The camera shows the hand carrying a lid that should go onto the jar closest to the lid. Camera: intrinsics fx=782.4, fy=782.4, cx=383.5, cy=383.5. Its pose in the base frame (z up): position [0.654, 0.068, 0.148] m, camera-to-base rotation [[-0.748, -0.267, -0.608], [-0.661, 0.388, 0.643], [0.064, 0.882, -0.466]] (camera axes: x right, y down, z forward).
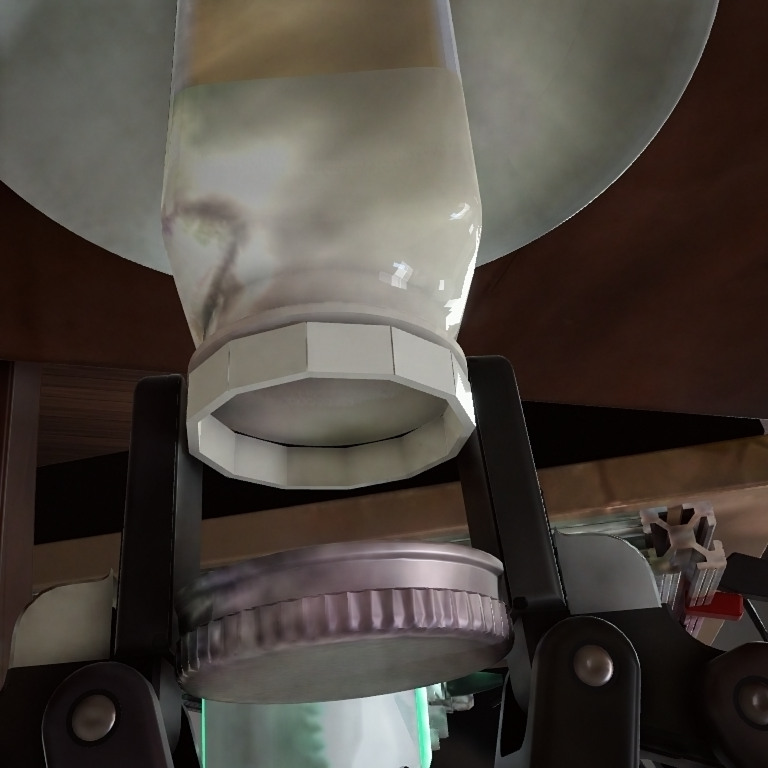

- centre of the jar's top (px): x=331, y=440
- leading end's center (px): x=341, y=594
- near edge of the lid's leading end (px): x=339, y=539
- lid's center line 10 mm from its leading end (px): x=349, y=673
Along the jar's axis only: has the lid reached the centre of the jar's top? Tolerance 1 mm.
no
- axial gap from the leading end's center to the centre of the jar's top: 18.6 mm
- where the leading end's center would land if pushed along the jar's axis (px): x=336, y=465
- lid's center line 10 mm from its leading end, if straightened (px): x=344, y=673
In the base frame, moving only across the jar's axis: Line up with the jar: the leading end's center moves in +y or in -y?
-y
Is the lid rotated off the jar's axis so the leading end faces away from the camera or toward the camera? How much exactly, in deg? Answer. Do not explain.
away, 2.1°
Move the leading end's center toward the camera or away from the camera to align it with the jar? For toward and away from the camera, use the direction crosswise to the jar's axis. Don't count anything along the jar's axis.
toward
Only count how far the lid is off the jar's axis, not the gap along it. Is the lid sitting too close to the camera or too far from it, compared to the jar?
Too far
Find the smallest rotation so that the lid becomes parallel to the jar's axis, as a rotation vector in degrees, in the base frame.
[-4, 1, 0]
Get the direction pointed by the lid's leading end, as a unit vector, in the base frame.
[0.02, 0.06, -1.00]
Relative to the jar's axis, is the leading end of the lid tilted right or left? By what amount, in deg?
left, 3.2°
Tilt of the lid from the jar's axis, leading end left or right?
left
